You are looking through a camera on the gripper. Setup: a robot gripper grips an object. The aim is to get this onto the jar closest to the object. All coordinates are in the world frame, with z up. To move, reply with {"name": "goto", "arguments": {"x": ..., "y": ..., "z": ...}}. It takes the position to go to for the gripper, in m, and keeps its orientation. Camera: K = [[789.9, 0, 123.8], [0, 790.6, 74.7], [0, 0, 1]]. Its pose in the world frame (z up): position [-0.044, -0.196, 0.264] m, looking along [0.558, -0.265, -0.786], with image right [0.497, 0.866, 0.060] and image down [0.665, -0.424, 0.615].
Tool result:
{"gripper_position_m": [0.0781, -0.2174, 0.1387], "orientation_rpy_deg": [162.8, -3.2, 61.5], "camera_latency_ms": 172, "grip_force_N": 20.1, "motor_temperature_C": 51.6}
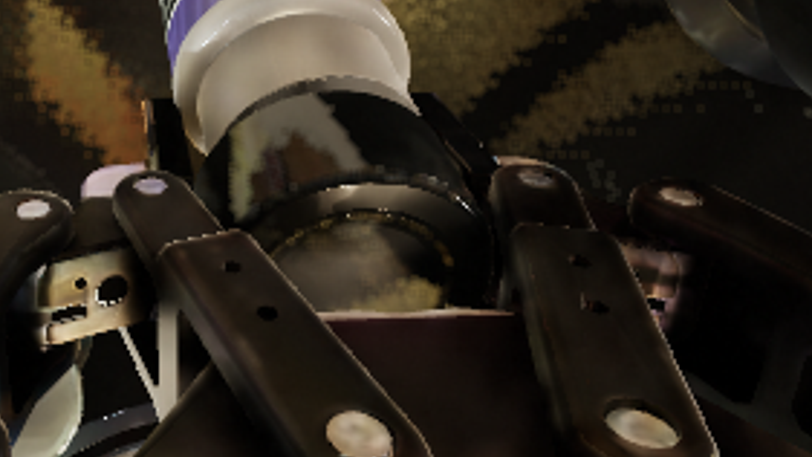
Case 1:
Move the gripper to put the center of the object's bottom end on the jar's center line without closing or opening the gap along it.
{"name": "goto", "arguments": {"x": 0.0764, "y": -0.2153, "z": 0.1387}}

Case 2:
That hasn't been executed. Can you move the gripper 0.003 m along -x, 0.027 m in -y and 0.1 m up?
{"name": "goto", "arguments": {"x": 0.0751, "y": -0.2444, "z": 0.2387}}
